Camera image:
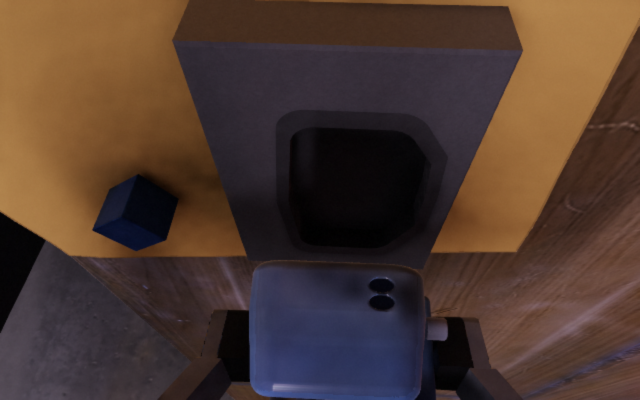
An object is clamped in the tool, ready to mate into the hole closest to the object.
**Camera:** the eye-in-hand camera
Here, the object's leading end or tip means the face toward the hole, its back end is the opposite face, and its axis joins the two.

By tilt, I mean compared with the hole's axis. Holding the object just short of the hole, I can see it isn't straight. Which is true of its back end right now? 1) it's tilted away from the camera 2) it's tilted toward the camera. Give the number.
1

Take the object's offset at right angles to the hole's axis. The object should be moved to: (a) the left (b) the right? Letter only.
b

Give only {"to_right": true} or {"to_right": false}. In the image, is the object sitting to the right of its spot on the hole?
{"to_right": false}

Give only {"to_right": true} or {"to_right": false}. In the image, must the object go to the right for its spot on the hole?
{"to_right": true}

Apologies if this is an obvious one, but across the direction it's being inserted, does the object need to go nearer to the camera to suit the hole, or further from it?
further
